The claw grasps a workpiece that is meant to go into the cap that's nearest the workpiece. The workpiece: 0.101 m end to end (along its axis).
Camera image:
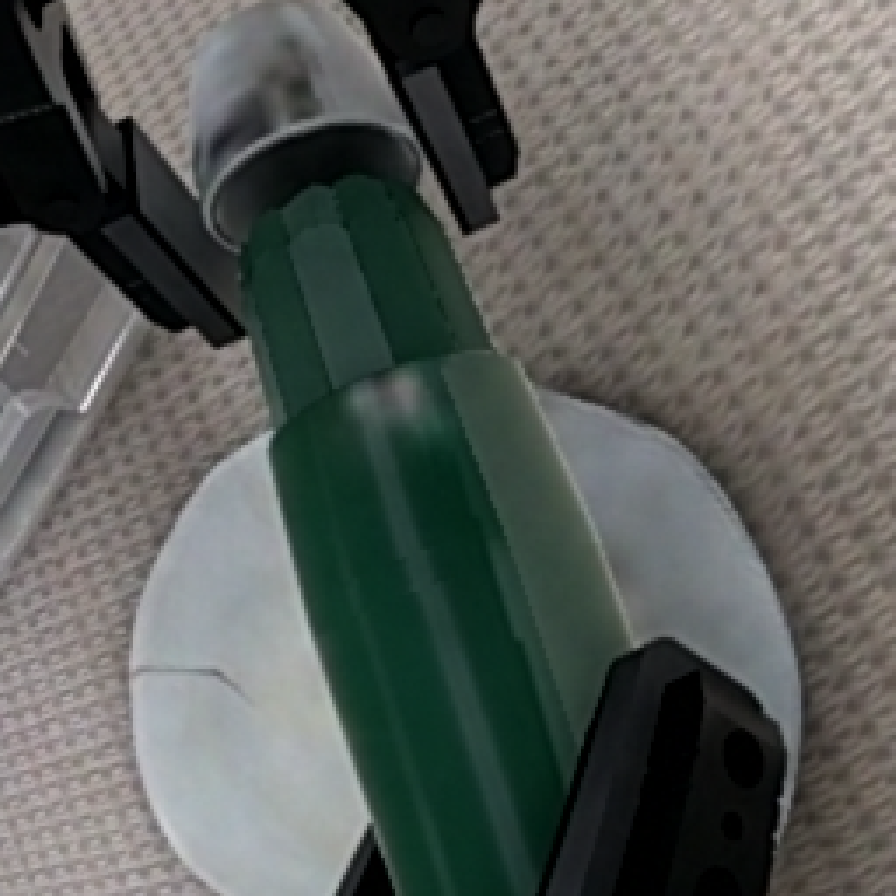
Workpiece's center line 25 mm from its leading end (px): [383, 377]
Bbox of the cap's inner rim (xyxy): [218, 125, 415, 253]
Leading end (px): [333, 233]
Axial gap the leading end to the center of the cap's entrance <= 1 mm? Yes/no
No
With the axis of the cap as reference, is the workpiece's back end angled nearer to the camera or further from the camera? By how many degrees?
Further, 1°
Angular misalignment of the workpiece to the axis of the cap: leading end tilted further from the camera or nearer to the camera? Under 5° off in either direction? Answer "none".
none
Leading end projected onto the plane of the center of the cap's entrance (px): [310, 168]
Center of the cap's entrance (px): [317, 194]
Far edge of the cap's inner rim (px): [335, 244]
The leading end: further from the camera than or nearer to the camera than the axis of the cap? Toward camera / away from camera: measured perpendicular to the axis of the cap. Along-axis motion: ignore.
Nearer
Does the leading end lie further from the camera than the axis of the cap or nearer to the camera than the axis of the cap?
Nearer
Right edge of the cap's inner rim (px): [415, 160]
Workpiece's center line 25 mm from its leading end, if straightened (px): [381, 377]
